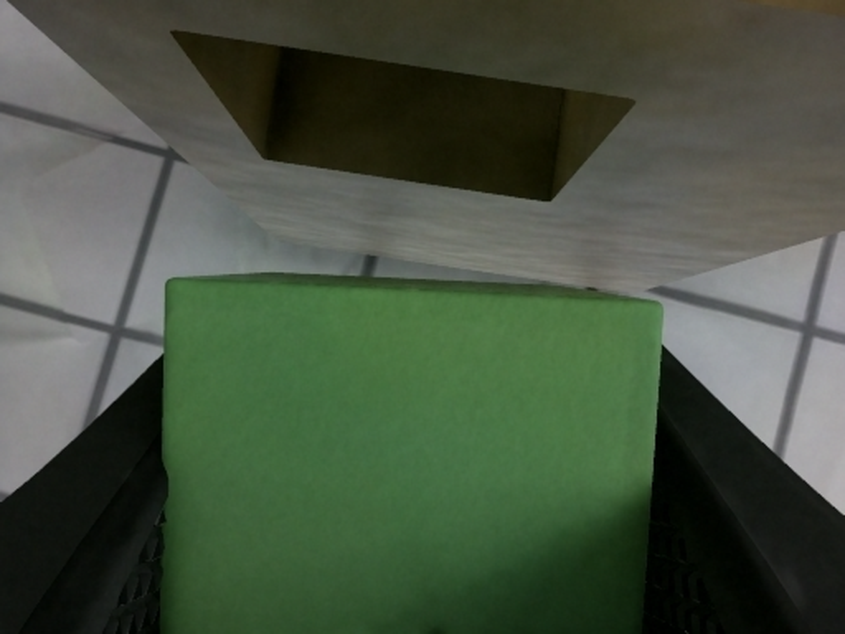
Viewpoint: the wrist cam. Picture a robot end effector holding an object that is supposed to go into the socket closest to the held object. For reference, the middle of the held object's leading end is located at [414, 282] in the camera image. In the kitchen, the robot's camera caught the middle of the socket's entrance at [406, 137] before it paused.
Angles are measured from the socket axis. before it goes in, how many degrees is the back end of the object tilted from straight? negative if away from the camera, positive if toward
-7.1°
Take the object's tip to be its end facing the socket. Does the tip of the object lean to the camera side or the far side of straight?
It leans to the camera side, by 7.1°.
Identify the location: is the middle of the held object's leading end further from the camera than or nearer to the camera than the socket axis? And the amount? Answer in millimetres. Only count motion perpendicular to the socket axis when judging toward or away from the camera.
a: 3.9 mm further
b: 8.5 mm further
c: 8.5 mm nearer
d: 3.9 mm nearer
d
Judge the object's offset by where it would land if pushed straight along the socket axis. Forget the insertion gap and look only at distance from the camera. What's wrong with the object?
Too close to the camera.
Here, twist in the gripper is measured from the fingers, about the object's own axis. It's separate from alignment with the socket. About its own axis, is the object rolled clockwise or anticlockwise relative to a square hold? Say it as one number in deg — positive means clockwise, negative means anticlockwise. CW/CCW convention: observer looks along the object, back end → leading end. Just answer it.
-0.9
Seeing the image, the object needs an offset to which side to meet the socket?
The left
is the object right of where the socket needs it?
yes
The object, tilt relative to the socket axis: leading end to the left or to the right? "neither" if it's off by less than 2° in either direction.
Left
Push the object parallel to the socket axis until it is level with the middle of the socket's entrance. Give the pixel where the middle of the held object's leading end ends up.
[437, 129]
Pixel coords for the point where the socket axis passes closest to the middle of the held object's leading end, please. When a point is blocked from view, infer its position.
[384, 281]
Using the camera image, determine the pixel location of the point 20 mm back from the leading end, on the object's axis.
[404, 502]
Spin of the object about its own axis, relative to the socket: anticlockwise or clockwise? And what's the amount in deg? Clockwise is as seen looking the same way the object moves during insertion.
0.5° clockwise
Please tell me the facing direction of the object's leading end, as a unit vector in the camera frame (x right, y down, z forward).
[0.05, -1.00, -0.07]
